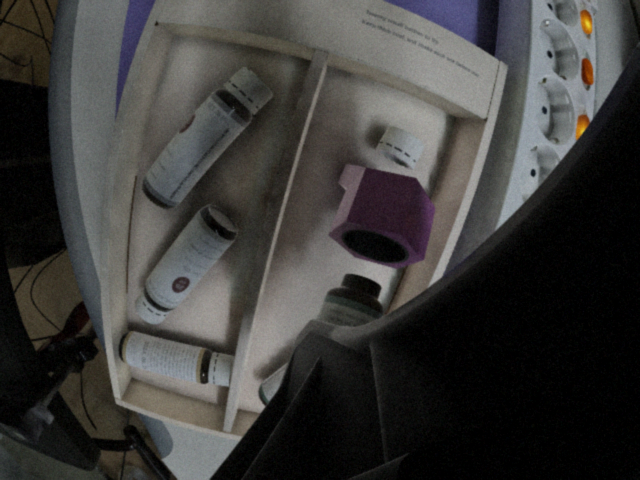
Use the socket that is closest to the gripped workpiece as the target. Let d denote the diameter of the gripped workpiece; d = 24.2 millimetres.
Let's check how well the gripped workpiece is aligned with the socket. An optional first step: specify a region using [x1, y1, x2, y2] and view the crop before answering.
[300, 180, 460, 340]
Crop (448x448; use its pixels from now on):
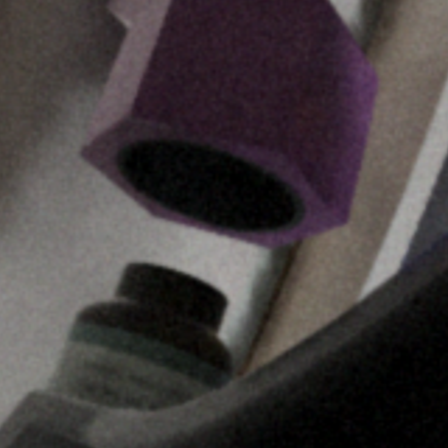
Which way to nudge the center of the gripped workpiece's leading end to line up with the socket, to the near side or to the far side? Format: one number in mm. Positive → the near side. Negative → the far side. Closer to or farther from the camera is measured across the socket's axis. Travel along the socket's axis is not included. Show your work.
Leading end at (175, 286), socket at (209, 189)
Gap along the axis ≈ 13.4 mm
Pushed straight in, it lands at (203, 203)
Its miss has a component of 14.7 px to the far side
Scale that way ≈ 2.56 px/mm
Offset = 14.7 / 2.56 = 5.7 mm
Answer: 5.7
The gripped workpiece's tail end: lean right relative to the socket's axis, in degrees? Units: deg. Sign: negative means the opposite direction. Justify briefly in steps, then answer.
Leading end at (175, 286)
10 mm back along its center line: (152, 351)
If it were straight, that would be at (152, 351)
The difference has a component of 0.8 px left
At about 7.11 px/mm, that's 0.8 / 7.11 = 0.1 mm
Its tail end leans asin(0.1 / 10) = 1° that way, so its leading end points right
Answer: -1
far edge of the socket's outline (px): (199, 219)
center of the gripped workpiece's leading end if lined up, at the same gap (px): (180, 276)
